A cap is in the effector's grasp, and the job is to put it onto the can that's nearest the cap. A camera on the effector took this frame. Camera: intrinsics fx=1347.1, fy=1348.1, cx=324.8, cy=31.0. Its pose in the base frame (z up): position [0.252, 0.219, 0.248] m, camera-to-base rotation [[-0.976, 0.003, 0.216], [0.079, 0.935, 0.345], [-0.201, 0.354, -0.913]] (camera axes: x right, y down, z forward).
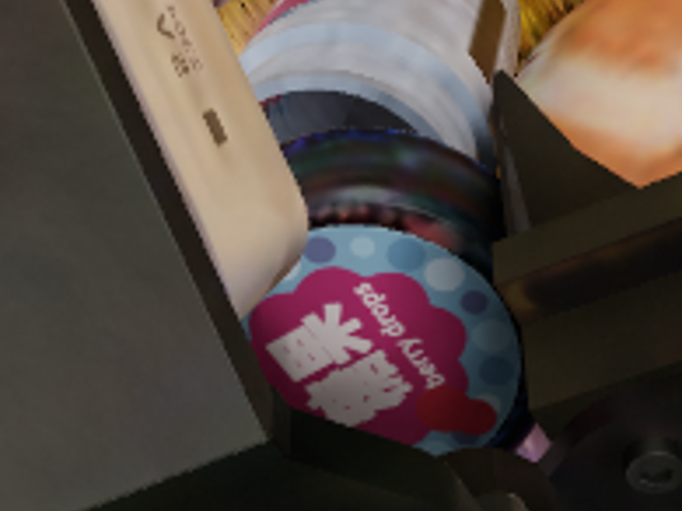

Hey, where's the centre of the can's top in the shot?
[326, 207]
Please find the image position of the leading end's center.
[369, 285]
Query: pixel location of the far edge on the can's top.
[286, 321]
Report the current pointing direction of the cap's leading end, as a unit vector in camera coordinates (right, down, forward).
[0.09, -0.39, 0.92]
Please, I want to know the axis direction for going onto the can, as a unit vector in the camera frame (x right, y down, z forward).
[0.20, -0.35, 0.91]
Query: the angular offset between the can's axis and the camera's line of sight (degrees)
30.7 degrees
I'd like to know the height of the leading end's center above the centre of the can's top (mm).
5 mm
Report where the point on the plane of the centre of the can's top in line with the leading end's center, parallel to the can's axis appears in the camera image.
[374, 268]
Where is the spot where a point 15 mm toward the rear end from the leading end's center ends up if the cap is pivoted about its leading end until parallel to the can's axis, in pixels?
[349, 347]
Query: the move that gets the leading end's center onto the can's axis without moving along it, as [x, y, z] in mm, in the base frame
[6.2, -9.3, 0.0]
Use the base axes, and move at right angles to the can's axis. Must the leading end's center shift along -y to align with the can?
yes
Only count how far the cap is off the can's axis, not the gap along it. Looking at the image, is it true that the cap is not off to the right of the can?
No
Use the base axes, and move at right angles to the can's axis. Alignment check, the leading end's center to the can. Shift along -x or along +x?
+x
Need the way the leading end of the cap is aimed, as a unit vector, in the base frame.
[0.10, -0.04, -0.99]
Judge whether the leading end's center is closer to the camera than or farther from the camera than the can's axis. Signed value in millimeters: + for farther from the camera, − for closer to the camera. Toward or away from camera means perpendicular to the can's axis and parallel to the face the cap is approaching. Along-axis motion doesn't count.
6
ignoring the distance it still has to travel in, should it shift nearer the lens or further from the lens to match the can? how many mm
nearer the lens, 6 mm
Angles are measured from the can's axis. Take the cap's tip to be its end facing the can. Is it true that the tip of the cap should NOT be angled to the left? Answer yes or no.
yes
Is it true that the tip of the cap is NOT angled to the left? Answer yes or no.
no
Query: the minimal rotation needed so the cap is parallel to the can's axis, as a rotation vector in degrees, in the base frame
[2, 6, 0]
